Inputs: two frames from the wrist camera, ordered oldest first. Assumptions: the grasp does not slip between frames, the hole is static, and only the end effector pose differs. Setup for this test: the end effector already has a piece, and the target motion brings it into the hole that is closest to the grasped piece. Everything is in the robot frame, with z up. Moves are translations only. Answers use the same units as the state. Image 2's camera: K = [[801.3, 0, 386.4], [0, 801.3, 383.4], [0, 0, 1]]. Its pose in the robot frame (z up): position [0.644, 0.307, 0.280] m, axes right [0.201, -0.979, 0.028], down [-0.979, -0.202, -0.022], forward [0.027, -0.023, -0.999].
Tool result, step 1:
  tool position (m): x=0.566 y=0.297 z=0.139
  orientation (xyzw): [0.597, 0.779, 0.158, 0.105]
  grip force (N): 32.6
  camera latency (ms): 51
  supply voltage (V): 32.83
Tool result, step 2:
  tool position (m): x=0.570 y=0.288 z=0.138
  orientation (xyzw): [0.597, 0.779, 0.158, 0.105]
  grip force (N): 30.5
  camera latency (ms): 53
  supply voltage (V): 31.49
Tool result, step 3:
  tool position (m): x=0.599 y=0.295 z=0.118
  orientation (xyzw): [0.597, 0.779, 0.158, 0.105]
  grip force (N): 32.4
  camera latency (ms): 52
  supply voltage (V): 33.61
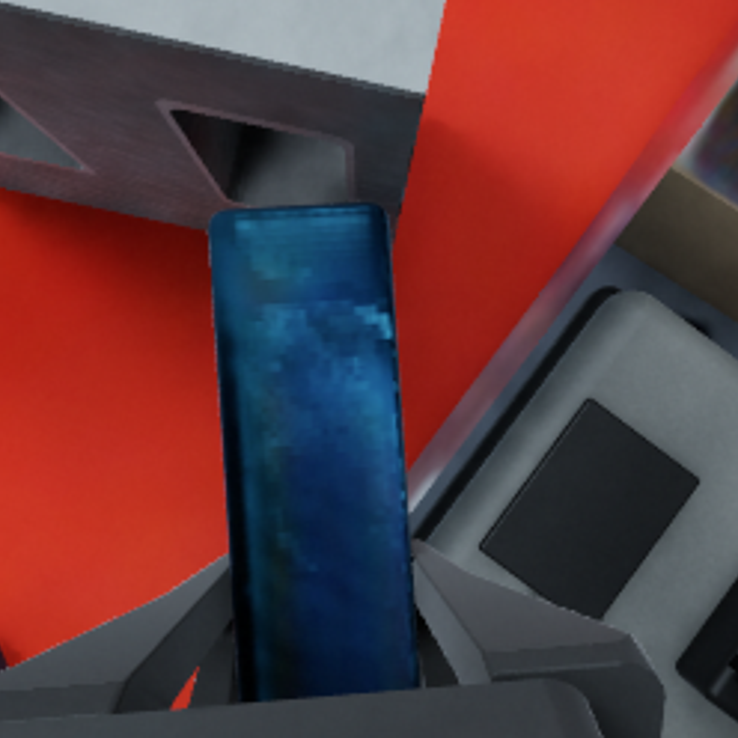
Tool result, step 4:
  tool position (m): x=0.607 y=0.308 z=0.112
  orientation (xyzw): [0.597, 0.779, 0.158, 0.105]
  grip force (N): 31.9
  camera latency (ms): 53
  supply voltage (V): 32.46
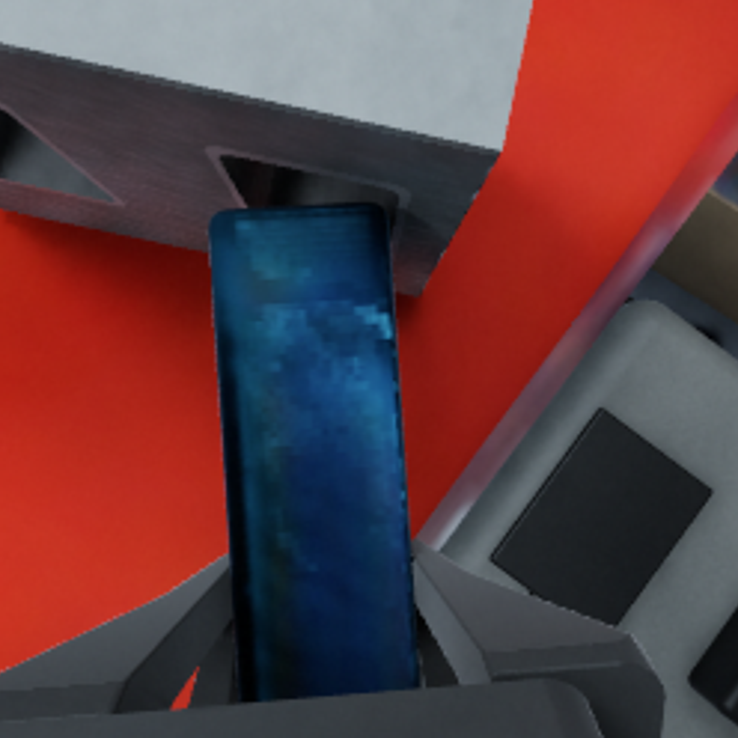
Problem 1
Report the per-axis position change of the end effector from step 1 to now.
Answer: x=0.041 y=0.011 z=-0.027
